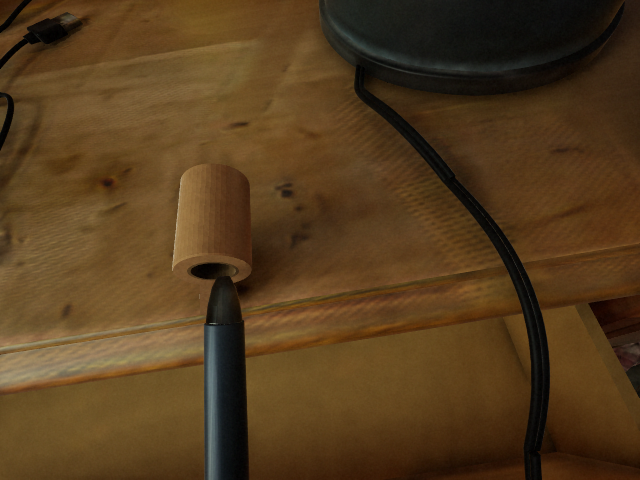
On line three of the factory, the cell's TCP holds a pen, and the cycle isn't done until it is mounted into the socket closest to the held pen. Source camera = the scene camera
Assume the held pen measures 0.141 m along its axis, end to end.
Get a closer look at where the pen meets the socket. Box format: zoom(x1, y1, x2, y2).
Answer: zoom(70, 200, 320, 450)
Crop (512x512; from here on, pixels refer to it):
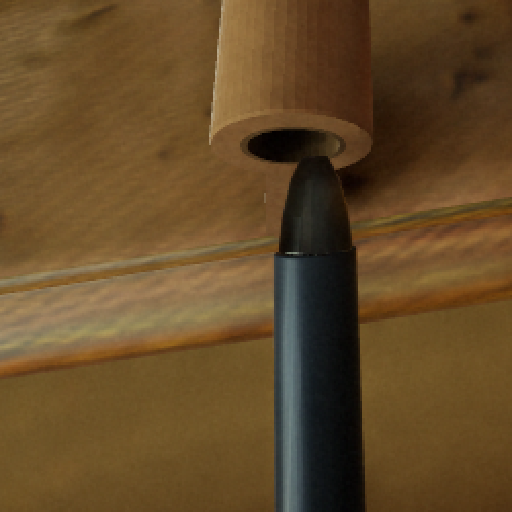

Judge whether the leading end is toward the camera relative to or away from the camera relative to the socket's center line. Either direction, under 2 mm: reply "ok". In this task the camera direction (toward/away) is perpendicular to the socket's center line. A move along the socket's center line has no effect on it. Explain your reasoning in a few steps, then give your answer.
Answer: Leading end at (314,154), socket at (294,146)
Gap along the axis ≈ 2.5 mm
Pushed straight in, it lands at (314,137)
Its miss has a component of 9.4 px toward the camera
Scale that way ≈ 3.04 px/mm
Offset = 9.4 / 3.04 = 3.1 mm
=> toward

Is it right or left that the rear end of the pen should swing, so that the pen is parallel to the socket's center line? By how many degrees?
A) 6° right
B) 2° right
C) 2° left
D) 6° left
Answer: C

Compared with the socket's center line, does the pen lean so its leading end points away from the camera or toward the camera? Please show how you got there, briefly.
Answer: If it were straight, the pen would be seen about 67° from end-on
It's seen about 82° from end-on
Its rear end leans 82 - 67 = 15° away from the camera, so its leading end points toward the camera
=> toward

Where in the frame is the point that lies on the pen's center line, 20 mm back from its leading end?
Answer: (317,314)

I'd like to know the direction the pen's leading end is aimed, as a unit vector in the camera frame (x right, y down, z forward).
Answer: [-0.08, -0.97, 0.22]

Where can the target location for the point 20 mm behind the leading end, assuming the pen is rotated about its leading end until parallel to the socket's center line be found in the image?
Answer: (312,312)

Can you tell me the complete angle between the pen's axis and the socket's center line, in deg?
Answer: 15
